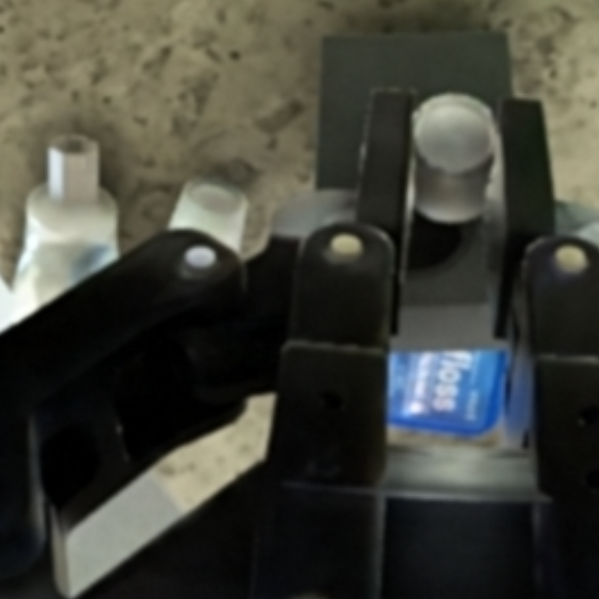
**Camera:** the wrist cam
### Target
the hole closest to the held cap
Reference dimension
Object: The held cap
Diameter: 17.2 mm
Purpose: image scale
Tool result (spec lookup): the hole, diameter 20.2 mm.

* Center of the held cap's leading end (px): (450, 178)
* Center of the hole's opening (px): (410, 223)
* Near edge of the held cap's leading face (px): (452, 224)
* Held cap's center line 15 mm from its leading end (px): (454, 141)
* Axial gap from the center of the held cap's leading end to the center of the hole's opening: 18.6 mm
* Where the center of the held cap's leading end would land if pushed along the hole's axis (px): (451, 228)
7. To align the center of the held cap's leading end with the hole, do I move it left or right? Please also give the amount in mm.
Left, 7.4 mm
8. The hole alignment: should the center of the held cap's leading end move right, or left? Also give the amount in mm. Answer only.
Left, 7.4 mm
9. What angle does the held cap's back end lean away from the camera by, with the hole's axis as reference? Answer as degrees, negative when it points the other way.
-8
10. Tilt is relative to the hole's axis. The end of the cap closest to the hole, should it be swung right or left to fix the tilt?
It should be swung right.
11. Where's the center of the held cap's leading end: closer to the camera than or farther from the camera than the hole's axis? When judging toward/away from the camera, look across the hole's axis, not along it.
Closer
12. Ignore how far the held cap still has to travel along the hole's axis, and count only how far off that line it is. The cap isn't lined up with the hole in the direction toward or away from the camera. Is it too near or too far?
Too near
